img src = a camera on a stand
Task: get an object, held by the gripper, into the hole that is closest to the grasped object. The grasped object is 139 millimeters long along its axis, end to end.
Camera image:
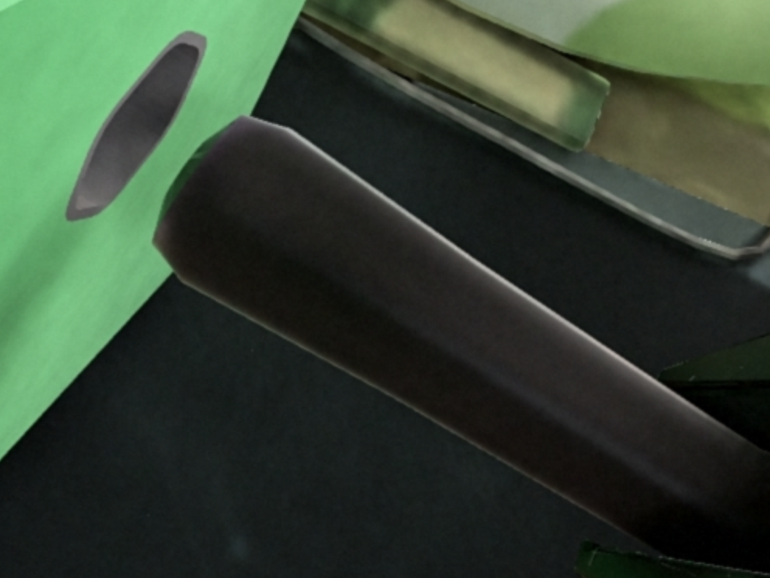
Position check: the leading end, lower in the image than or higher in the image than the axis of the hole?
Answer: Lower

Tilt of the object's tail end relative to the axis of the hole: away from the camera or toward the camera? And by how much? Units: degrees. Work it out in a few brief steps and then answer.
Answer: If it were straight, the object would be seen about 79° from end-on
It's seen about 83° from end-on
Its tail end leans 83 - 79 = 4° away from the camera, so its leading end points toward the camera
=> Away, 4°

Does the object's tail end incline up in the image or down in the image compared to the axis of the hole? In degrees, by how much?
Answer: Down, 2°
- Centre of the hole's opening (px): (140, 126)
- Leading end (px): (186, 170)
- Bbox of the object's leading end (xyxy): [138, 106, 232, 235]
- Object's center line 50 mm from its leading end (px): (583, 419)
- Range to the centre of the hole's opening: 12.4 cm
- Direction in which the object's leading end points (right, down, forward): [-0.81, -0.55, -0.20]
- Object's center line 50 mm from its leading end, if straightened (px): (598, 410)
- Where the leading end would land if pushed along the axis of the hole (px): (128, 136)
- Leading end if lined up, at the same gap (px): (197, 159)
